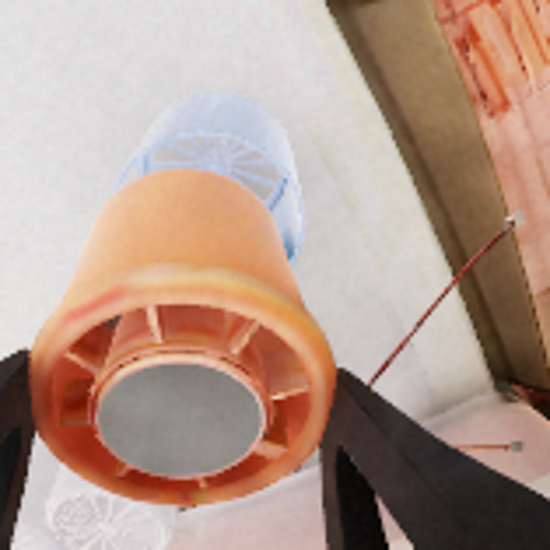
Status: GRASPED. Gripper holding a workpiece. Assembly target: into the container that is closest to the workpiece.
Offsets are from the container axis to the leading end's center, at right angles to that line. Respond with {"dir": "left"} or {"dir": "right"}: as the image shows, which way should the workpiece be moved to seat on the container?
{"dir": "right"}

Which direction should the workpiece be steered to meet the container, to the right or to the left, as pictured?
It should be steered to the right.

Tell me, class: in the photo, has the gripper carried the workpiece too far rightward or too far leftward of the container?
It has carried it too far leftward.

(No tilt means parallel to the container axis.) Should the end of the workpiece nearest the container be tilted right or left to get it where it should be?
right
